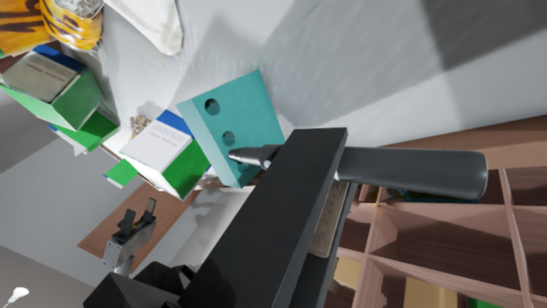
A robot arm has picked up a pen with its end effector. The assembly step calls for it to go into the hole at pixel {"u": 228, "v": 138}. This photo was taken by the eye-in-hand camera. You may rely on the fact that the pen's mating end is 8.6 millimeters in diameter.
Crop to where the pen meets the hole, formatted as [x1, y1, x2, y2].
[170, 110, 270, 210]
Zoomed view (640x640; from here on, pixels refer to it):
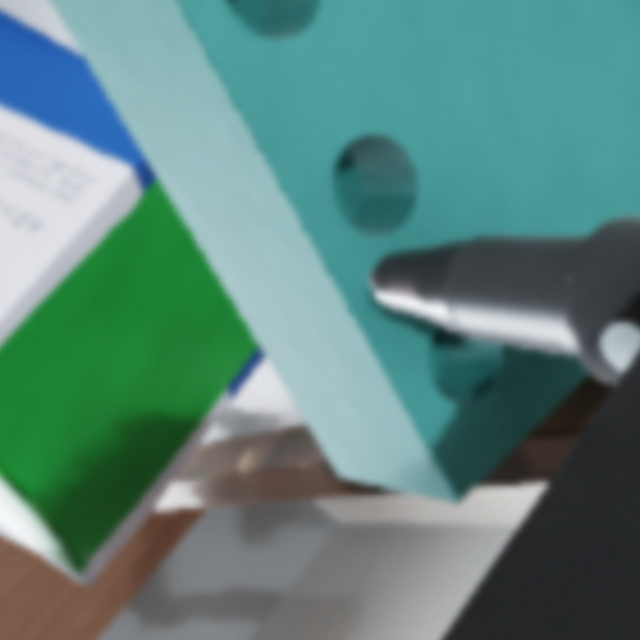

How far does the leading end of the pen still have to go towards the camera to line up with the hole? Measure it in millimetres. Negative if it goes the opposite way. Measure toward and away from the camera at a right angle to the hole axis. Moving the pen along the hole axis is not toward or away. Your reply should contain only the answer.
-8.0

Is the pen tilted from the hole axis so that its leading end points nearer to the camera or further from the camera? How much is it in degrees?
nearer, 4°

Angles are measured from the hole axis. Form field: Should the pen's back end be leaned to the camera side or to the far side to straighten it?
The back end should be leaned 4° to the camera side.

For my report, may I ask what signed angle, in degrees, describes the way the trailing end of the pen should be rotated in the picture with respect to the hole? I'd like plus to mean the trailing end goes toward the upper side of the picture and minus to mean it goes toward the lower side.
+2°

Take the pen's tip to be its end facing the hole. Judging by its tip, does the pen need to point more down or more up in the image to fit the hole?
down
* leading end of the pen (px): [374, 277]
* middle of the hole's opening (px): [376, 184]
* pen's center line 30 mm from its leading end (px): [575, 295]
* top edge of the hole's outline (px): [375, 134]
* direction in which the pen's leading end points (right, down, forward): [-0.79, -0.06, 0.61]
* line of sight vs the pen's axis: 39°
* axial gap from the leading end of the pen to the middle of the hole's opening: 10.3 mm
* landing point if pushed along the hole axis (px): [321, 275]
